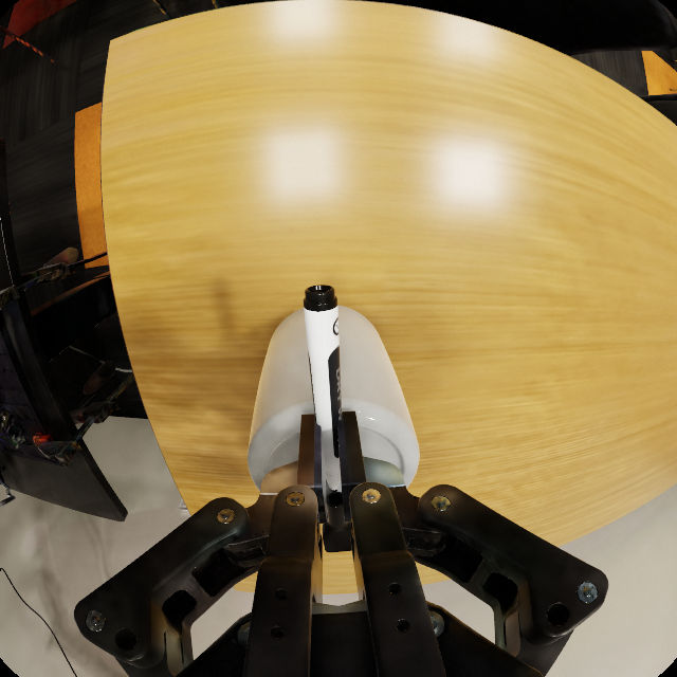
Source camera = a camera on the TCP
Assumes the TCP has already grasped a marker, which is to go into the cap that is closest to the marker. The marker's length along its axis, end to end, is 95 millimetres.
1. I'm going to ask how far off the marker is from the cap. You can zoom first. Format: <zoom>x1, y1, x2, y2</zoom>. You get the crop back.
<zoom>270, 420, 380, 530</zoom>
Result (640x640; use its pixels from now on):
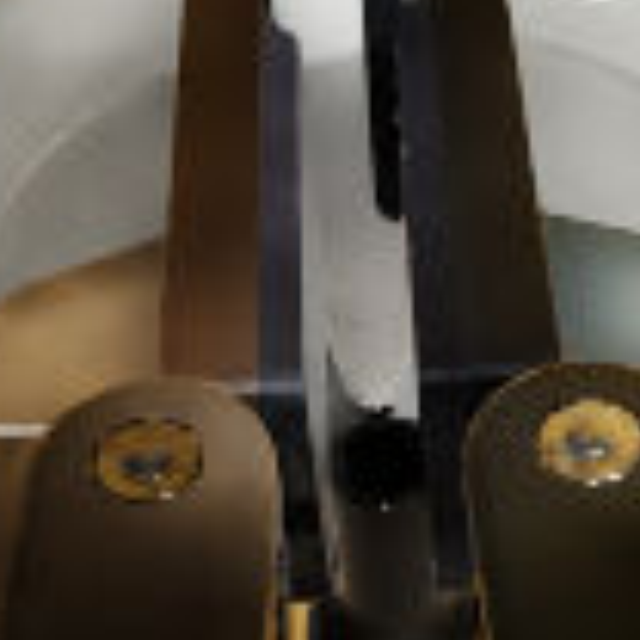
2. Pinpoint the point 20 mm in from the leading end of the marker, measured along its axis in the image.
[363, 259]
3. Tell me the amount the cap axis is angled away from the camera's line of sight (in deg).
38
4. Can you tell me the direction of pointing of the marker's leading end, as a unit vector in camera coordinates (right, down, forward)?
[0.04, 0.90, 0.44]
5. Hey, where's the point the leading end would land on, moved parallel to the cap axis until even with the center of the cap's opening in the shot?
[379, 442]
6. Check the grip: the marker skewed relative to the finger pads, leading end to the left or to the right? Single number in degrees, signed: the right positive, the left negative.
0
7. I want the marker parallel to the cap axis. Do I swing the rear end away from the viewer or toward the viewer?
away
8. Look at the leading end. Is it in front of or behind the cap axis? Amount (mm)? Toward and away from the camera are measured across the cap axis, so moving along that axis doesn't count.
1.9 mm behind
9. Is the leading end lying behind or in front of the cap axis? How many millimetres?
1.9 mm behind
